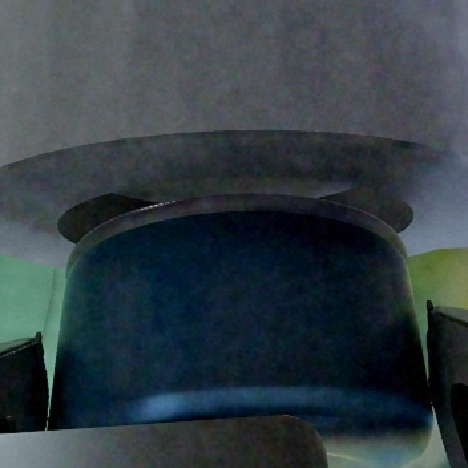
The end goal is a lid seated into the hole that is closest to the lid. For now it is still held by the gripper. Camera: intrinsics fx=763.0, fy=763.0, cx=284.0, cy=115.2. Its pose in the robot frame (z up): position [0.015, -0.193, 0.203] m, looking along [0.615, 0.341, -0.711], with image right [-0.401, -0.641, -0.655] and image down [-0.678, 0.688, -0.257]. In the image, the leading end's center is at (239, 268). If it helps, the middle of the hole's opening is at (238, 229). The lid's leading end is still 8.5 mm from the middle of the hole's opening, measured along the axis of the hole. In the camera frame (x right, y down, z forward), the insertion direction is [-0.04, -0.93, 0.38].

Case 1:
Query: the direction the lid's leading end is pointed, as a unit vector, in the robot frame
[0.92, -0.36, -0.14]
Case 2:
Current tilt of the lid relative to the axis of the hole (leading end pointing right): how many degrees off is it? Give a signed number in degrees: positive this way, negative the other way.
0
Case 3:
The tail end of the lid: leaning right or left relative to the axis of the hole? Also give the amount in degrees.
0 degrees
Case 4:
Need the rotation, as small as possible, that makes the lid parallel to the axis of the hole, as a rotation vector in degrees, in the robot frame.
[-4, -7, -8]
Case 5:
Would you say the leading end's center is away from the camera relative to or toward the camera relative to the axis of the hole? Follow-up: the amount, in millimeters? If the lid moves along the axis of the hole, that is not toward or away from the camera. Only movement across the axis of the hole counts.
toward, 1 mm
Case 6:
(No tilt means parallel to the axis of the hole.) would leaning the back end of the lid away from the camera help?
yes
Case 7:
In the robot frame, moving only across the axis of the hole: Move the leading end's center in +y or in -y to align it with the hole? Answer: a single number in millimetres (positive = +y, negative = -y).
0
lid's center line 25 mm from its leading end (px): (242, 389)
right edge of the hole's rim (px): (410, 224)
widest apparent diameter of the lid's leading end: 339 px
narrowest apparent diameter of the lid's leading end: 131 px
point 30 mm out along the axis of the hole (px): (241, 375)
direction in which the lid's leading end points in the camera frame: [-0.05, -0.84, 0.55]
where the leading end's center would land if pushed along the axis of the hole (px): (238, 228)
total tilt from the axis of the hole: 11 degrees
